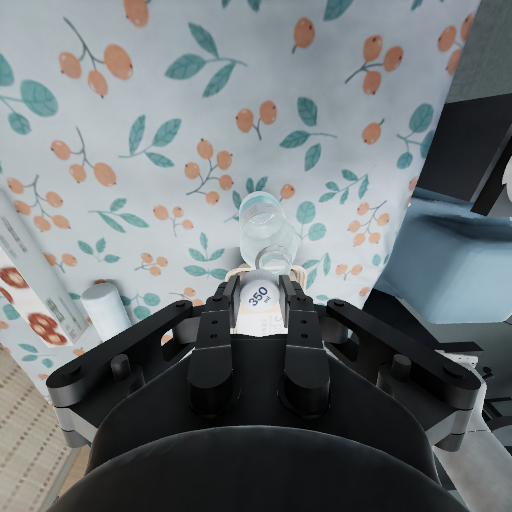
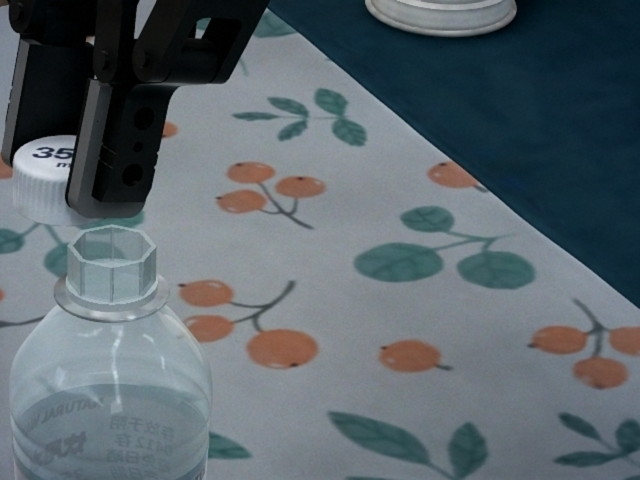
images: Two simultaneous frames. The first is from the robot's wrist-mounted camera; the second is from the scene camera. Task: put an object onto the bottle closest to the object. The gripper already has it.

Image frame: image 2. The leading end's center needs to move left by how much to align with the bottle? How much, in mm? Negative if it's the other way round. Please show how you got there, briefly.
Leading end at (66, 202), bottle at (111, 245)
Gap along the axis ≈ 8.2 mm
Pushed straight on, it lands at (66, 228)
Its miss has a component of 45.1 px left
Scale that way ≈ 3.6 px/mm
Offset = 45.1 / 3.6 = 12.5 mm
Final answer: -12.5
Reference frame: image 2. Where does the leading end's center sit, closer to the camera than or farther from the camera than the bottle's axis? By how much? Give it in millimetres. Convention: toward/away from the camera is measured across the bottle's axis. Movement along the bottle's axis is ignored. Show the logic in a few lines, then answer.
Image 2: leading end at (66, 202), bottle at (111, 245)
Image 1: leading end at (258, 284), bottle at (276, 271)
Let g be the gap along the axis, d the offset away from image 2's camera, and s the offset to the right in image 2
s ≈ -12.5 mm
In image 2 it looks 11.9 mm out along the axis: 0.87 g + 0.49 d = 11.9
In image 1 it looks 6.4 mm out along the axis: 0.58 g - 0.58 d - 0.57 s = 6.4
Solving: g = 8.3 mm, d = 9.5 mm
Final answer: 9.5 mm farther
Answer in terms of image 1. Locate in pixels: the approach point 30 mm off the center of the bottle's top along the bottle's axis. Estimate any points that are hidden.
(283, 296)
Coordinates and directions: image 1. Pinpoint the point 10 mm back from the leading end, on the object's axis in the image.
(259, 293)
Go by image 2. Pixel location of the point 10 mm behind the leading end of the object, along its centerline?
(66, 170)
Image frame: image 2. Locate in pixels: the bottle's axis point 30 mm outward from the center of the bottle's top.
(112, 149)
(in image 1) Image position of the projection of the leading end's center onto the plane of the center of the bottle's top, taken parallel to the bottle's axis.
(258, 278)
